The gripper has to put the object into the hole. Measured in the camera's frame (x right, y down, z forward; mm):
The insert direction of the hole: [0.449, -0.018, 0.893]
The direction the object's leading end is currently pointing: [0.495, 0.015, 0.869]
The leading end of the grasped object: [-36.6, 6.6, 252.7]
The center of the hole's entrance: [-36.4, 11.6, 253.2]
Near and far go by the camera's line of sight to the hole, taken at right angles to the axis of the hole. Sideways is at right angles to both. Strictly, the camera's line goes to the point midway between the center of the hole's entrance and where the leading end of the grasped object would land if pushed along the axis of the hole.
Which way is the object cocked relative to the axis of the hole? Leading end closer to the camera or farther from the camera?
closer

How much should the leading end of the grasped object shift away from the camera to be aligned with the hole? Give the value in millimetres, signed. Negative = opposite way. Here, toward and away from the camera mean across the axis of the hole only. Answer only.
0.5

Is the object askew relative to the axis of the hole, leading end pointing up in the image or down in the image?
down

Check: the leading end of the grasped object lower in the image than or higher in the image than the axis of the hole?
higher
